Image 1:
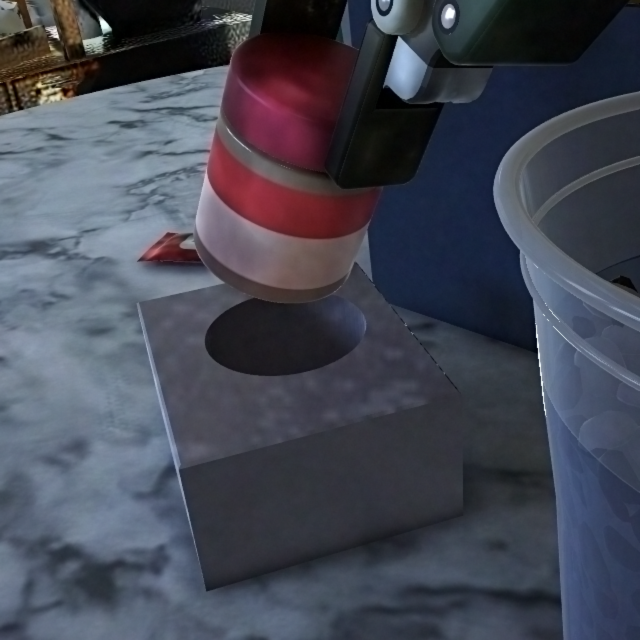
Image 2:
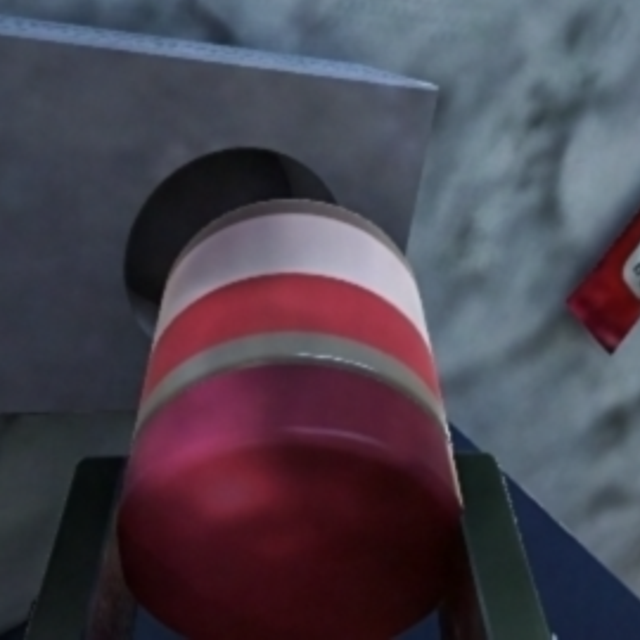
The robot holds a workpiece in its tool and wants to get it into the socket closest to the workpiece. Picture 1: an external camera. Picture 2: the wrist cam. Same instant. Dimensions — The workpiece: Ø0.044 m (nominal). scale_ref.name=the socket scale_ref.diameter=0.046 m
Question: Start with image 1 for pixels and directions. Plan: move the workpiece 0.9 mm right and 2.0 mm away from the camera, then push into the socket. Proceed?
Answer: Not yet. That move goes the wrong way. Swing the workpiece's back end 19° left and 14° away from the camera, pivoting on its leading end. Move the workpiece 0.9 mm right and 2.0 mm towards the camera. Then guide it straight in.
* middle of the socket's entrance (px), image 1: [285, 329]
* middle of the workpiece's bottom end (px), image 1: [271, 253]
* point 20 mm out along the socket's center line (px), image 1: [277, 267]
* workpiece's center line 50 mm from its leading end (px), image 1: [319, 90]
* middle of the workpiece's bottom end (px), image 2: [291, 304]
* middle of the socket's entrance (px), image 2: [240, 263]
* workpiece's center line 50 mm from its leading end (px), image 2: [291, 537]
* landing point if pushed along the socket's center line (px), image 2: [250, 261]
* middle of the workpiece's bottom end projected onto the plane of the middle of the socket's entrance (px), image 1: [281, 326]
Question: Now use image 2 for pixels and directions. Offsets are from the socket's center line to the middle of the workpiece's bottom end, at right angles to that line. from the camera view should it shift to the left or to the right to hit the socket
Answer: to the left
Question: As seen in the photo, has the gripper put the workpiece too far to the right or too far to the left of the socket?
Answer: It has put it too far to the right.
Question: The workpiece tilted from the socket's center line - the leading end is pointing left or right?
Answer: right
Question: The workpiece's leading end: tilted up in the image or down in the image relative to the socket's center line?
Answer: up
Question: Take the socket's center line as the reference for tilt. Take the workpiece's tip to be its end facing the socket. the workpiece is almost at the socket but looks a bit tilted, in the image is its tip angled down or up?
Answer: its tip is angled up.
